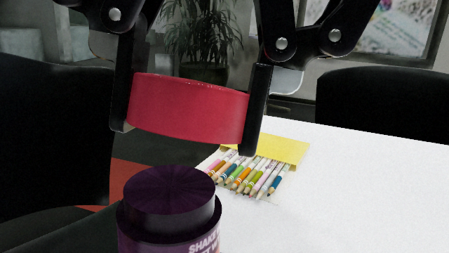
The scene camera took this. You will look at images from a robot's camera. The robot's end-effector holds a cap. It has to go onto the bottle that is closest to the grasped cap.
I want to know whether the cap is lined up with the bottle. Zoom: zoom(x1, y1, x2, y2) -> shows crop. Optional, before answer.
zoom(20, 3, 270, 253)
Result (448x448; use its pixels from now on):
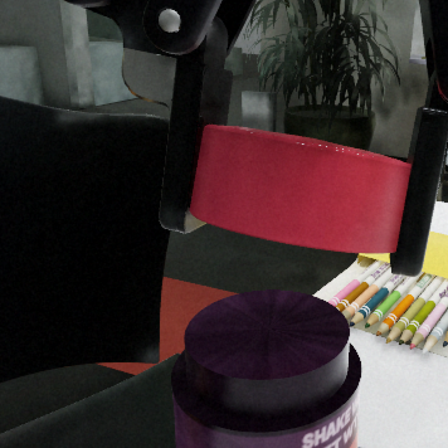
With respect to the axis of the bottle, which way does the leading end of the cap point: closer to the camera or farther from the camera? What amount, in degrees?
14° closer
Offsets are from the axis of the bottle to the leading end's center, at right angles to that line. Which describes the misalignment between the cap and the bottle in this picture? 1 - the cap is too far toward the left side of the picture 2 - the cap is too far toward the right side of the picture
2
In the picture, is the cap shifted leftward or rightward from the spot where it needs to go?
It's shifted rightward.
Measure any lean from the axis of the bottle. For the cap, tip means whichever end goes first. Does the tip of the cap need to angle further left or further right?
Further right
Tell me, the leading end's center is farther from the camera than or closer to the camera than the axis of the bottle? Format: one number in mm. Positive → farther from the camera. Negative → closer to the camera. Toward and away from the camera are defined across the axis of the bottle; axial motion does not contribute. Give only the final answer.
-3.0
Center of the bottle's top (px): (269, 328)
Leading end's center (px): (297, 228)
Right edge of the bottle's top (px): (350, 326)
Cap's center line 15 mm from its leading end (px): (309, 166)
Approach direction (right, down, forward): [-0.06, 0.93, 0.36]
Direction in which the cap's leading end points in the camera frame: [-0.19, 0.98, 0.10]
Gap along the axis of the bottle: 29.3 mm
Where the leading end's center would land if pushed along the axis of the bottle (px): (295, 334)
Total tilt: 17°
